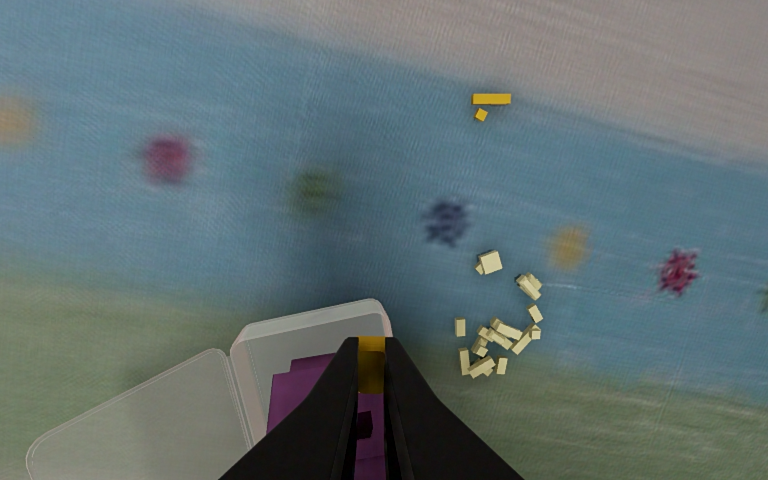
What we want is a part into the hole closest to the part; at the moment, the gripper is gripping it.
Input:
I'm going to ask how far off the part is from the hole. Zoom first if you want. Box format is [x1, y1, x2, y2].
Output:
[320, 310, 490, 480]
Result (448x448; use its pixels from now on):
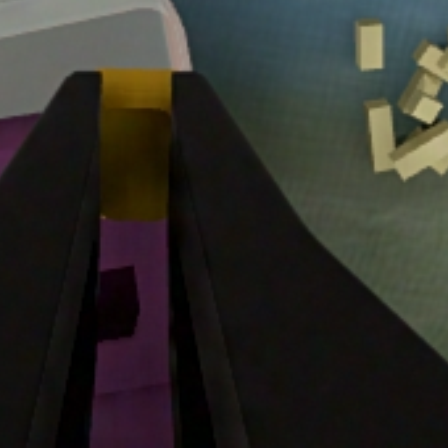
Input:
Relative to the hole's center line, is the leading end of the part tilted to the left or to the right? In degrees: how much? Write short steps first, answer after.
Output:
Leading end at x=134, y=207
10 mm back along its center line: x=136, y=134
If it were straight, that would be at x=125, y=135
The difference has a component of 10.8 px to the right
At about 10.32 px/mm, that's 10.8 / 10.32 = 1.0 mm
Its back end leans asin(1.0 / 10) = 6° that way, so its leading end points to the left
Final answer: 6° left
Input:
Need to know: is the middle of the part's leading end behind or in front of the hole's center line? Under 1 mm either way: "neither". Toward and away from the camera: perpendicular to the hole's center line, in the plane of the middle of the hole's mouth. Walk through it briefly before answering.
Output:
Leading end at x=134, y=207, hole at x=82, y=308
Gap along the axis ≈ 18.6 mm
Pushed straight in, it lands at x=150, y=326
Its miss has a component of 31.8 px toward the viewer
Scale that way ≈ 7.79 px/mm
Offset = 31.8 / 7.79 = 4.1 mm
Final answer: In front
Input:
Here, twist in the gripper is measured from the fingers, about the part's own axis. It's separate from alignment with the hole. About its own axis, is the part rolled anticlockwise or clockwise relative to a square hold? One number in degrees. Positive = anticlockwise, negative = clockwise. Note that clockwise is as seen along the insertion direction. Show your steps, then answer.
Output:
Across its leading end, its midline runs from x=95, y=206 to x=174, y=208
Square in the fingers, that would run from x=94, y=207 to x=174, y=207
So it's rolled about 1° clockwise
Final answer: -1
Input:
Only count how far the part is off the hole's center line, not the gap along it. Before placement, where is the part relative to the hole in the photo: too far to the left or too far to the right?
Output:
It's too far to the right.
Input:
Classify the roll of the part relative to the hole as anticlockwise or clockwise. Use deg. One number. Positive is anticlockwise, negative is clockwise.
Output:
-8
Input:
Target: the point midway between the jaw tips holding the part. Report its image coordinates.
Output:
x=135, y=120
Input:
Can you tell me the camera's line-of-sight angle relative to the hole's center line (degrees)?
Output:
38
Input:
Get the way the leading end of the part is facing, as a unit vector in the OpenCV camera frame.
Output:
[-0.03, 0.88, 0.48]
